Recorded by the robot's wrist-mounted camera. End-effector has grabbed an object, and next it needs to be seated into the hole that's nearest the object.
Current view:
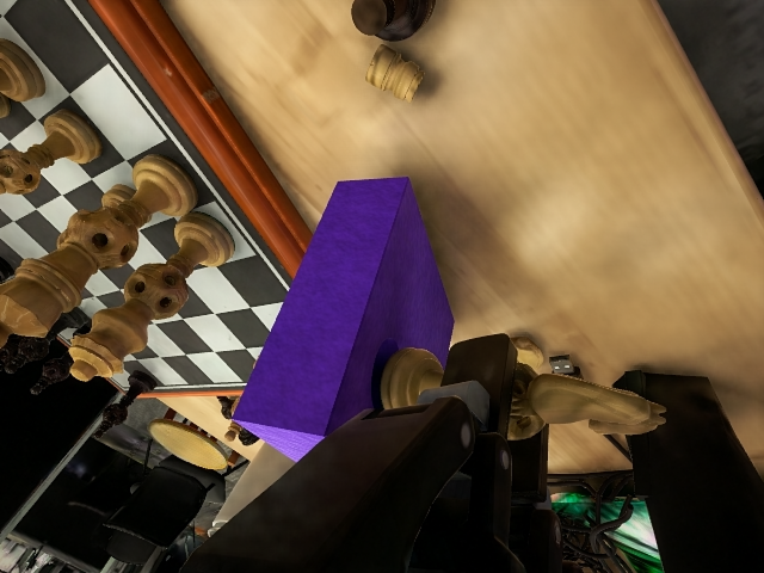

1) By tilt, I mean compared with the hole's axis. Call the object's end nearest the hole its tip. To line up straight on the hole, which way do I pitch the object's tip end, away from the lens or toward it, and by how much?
Toward the lens, 25°
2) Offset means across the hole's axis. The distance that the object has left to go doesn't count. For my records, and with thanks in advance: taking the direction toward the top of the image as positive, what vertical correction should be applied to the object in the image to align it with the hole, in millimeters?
+3 mm
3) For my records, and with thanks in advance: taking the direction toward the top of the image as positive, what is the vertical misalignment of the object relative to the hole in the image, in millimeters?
-3 mm
